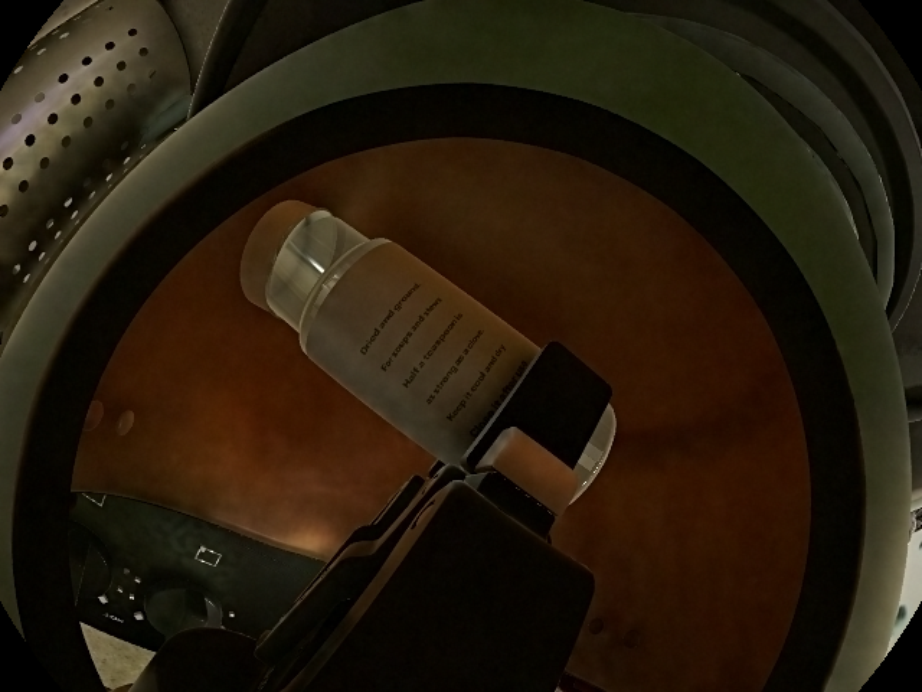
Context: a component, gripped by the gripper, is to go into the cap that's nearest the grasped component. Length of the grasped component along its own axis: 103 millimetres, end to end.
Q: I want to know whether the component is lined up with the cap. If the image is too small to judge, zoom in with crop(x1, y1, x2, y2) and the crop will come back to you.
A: crop(70, 10, 550, 490)
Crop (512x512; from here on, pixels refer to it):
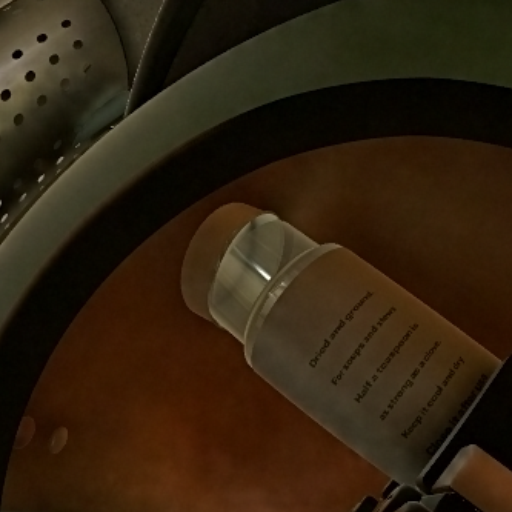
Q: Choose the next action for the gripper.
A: Tilt the component's back end 12° up in the image and 2° away from the camera, pivoting on its leading end. Move the component 6.8 mm away from the camera. Then push it straight in.
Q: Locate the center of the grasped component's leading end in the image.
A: (253, 272)
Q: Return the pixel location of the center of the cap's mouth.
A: (250, 271)
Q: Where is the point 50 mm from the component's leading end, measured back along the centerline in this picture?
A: (385, 374)
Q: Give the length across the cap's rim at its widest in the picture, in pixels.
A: 123 px
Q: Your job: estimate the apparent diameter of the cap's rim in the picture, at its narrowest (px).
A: 56 px
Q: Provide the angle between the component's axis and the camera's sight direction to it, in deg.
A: 62°
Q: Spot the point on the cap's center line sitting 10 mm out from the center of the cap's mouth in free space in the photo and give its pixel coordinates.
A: (275, 283)
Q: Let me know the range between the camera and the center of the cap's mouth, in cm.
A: 12.8 cm
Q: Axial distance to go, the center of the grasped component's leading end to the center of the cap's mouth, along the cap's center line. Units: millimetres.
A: 4.7 mm
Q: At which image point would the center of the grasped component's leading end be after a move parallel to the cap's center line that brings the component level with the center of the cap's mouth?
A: (241, 267)
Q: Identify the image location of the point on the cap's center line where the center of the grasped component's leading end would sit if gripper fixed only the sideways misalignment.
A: (261, 277)
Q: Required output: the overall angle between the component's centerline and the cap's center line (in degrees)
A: 12°
